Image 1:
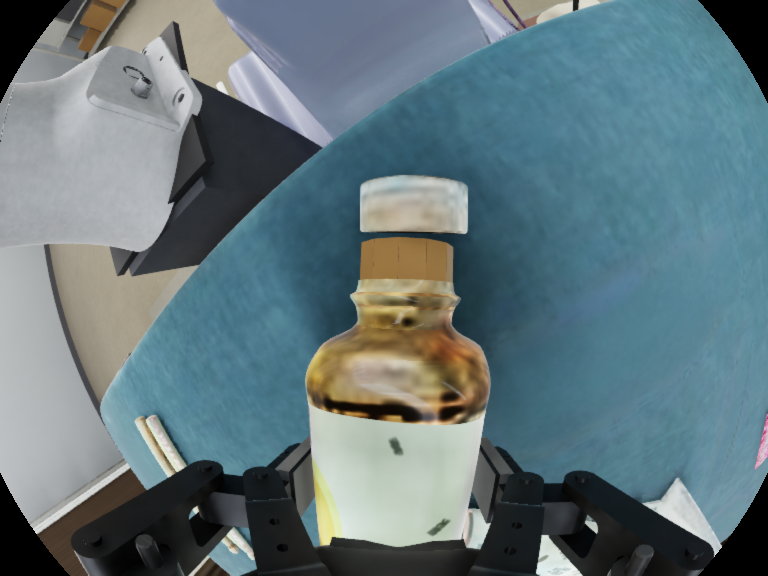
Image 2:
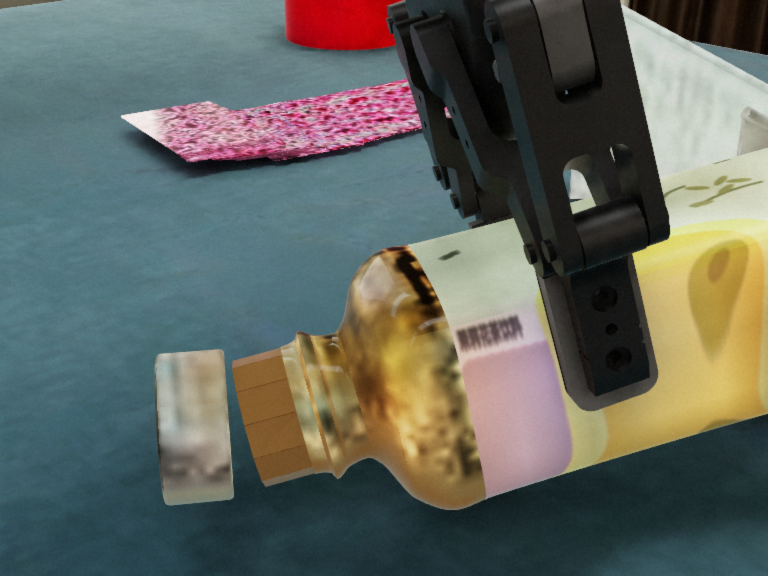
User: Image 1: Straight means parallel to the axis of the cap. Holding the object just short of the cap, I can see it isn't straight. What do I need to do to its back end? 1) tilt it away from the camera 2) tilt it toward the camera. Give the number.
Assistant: 1

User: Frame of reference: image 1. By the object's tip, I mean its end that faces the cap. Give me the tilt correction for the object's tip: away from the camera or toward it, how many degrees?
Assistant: Toward the camera, 12°

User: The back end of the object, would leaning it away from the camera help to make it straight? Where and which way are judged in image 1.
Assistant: Yes

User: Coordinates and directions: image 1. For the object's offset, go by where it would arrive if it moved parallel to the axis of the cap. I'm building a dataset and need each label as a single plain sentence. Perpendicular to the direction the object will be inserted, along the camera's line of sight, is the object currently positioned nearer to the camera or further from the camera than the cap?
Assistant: It is positioned nearer to the camera.

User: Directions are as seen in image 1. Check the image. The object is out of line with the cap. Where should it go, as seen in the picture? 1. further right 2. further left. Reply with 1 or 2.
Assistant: 1

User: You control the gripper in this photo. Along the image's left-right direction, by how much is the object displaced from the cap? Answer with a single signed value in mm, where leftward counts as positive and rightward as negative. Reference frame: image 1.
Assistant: +2.5 mm

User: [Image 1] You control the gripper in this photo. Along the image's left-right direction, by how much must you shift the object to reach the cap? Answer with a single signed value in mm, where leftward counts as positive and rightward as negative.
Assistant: -2.5 mm
